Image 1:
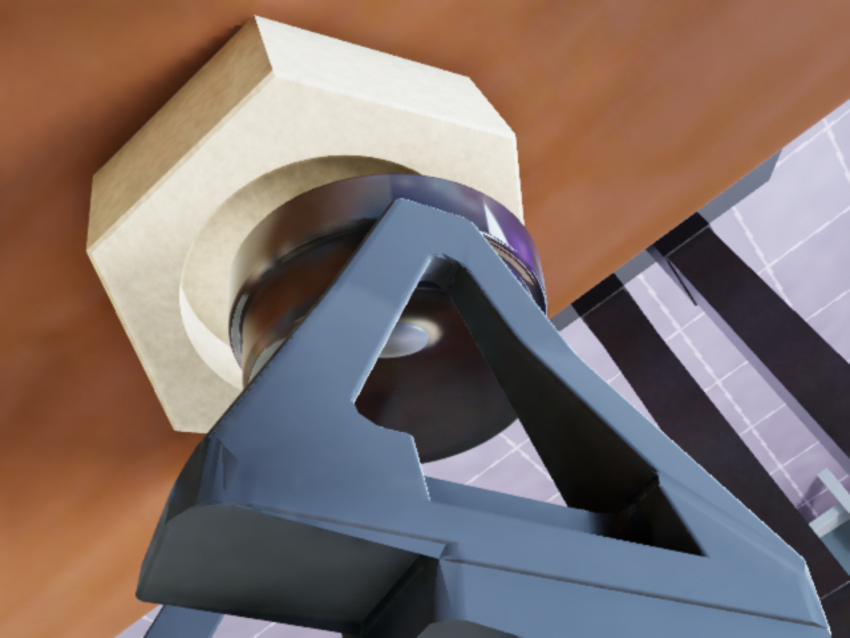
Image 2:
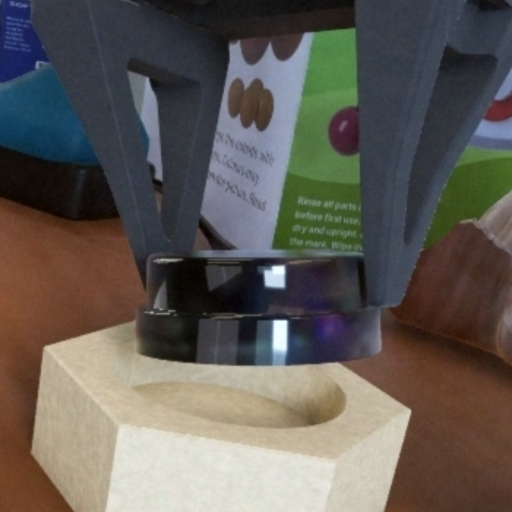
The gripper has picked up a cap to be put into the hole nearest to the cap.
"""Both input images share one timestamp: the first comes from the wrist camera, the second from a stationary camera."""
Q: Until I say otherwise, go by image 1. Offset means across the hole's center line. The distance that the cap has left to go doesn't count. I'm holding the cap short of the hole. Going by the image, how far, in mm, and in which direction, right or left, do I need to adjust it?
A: 9.9 mm, left
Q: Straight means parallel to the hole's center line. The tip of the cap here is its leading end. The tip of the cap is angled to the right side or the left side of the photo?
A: It is angled to the right side.
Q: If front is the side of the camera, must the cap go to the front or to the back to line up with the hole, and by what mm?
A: To the back, 4.1 mm.
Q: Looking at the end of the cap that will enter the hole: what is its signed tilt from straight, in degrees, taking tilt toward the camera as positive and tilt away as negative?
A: 9.7°
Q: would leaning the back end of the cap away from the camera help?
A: no
